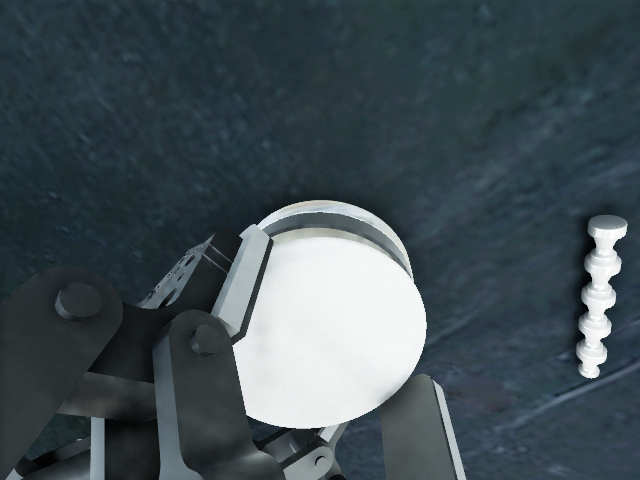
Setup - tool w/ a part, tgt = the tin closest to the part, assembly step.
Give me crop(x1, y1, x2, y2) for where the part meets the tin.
crop(180, 130, 530, 480)
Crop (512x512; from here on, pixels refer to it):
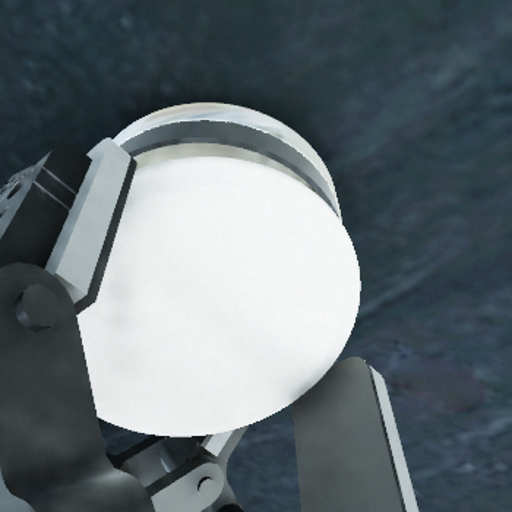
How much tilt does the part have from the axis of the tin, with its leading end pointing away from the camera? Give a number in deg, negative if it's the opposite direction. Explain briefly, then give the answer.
Leading end at (198, 307)
10 mm back along its center line: (204, 337)
If it were straight, that would be at (194, 343)
The difference has a component of 5.4 px towards the camera
At about 3.29 px/mm, that's 5.4 / 3.29 = 1.6 mm
Its tail end leans asin(1.6 / 10) = 9° that way, so its leading end points away from the camera
Final answer: +9
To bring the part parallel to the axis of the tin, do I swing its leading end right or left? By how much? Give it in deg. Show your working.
Leading end at (198, 307)
10 mm back along its center line: (204, 337)
If it were straight, that would be at (194, 343)
The difference has a component of 8.6 px right
At about 4.81 px/mm, that's 8.6 / 4.81 = 1.8 mm
Its tail end leans asin(1.8 / 10) = 10° that way, so its leading end points left
Final answer: Right, 10°
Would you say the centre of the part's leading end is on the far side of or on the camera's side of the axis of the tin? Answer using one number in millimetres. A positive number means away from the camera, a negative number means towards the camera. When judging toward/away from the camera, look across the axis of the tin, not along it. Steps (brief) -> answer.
Leading end at (198, 307), tin at (205, 258)
Gap along the axis ≈ 22.4 mm
Pushed straight on, it lands at (206, 243)
Its miss has a component of 15.3 px towards the camera
Scale that way ≈ 2.93 px/mm
Offset = 15.3 / 2.93 = 5.2 mm
Final answer: -5.2
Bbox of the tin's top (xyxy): [72, 137, 345, 351]
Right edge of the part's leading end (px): (353, 308)
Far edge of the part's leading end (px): (189, 428)
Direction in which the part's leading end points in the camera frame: [-0.12, -0.37, 0.92]
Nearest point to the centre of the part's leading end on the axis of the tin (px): (198, 323)
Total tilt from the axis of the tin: 14°
